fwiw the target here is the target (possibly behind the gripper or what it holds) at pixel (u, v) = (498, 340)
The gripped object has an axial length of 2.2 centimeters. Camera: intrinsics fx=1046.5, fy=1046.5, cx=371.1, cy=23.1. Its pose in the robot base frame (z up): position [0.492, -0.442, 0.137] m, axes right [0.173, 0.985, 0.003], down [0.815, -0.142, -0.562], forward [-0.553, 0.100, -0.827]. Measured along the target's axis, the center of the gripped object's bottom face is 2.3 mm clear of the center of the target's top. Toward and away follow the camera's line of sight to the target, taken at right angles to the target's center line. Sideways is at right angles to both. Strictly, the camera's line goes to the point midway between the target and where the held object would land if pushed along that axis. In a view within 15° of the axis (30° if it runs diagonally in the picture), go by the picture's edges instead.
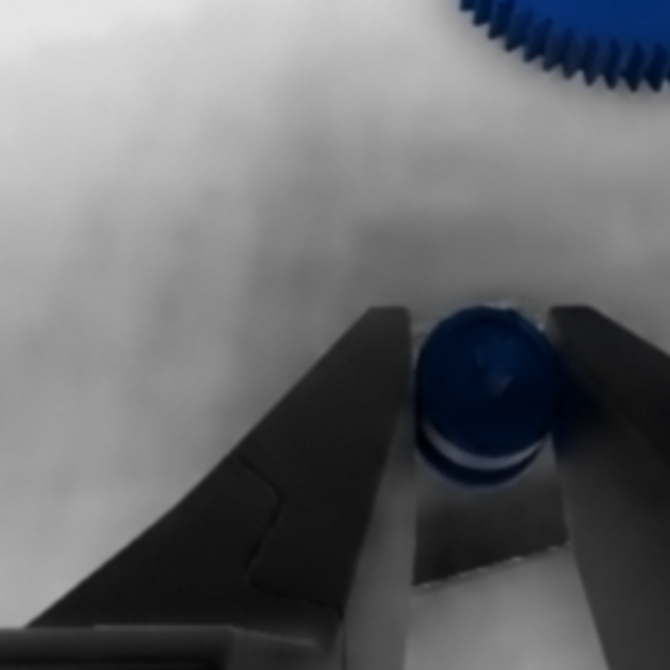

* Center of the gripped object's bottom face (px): (474, 415)
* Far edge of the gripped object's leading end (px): (496, 349)
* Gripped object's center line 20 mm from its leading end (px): (495, 363)
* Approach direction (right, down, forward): [0.00, 0.56, 0.83]
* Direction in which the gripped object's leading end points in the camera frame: [-0.01, 0.54, 0.84]
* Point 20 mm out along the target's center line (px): (520, 273)
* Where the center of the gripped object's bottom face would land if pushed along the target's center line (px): (472, 421)

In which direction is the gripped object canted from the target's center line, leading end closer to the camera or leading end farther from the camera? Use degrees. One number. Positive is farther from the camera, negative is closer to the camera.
1

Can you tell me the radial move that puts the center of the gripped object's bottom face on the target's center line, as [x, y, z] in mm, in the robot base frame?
[-7.8, 4.7, 0.0]

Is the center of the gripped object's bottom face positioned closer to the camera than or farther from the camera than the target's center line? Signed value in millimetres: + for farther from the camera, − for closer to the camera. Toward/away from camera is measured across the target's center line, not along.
-9.1

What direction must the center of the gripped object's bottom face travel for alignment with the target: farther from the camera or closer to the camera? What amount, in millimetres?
Farther, 9.1 mm

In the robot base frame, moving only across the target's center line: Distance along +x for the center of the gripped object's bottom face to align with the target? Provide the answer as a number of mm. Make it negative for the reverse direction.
-7.8

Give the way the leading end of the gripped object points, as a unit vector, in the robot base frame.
[-0.02, 0.00, -1.00]

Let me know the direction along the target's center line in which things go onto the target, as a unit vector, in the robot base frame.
[0.00, 0.00, -1.00]
